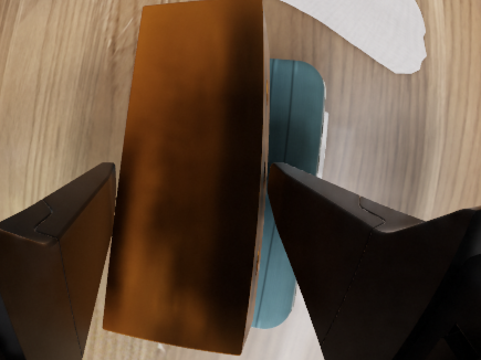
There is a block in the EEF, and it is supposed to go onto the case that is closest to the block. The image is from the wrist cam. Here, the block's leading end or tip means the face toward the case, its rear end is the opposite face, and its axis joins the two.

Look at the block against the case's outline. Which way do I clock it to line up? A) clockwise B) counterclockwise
A
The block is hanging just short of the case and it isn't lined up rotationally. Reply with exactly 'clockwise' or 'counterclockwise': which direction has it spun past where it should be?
counterclockwise
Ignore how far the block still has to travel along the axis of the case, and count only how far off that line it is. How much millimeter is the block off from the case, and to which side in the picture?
1 mm to the right
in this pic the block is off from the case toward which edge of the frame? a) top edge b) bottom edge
a
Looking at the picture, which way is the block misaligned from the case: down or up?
Up
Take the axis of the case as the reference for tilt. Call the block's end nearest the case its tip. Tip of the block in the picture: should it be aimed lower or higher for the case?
higher
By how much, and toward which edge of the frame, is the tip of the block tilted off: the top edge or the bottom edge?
10° toward the bottom edge
